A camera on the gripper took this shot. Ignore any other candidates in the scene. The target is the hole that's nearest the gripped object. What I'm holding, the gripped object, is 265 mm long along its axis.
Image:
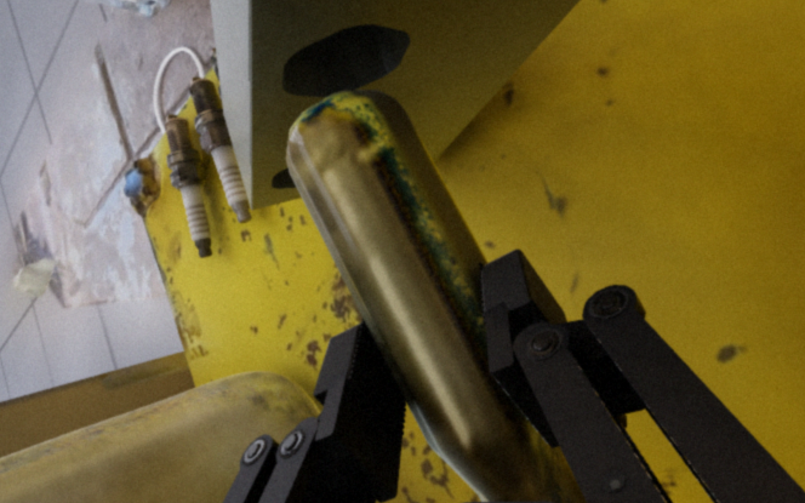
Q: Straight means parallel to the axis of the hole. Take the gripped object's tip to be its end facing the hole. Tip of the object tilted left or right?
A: Left

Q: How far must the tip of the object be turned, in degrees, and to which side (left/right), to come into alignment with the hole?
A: 9 degrees, right

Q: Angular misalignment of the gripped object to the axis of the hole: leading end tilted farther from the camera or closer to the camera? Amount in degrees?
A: Closer, 2°

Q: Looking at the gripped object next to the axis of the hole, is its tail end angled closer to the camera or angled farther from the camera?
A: Farther
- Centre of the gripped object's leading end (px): (328, 108)
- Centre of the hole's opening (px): (345, 64)
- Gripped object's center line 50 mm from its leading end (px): (436, 317)
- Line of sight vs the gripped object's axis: 70°
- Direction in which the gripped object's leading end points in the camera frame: [-0.45, -0.88, 0.14]
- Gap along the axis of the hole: 7.8 mm
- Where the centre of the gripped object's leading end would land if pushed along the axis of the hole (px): (318, 76)
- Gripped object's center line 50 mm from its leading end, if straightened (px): (401, 332)
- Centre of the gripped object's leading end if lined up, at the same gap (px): (356, 97)
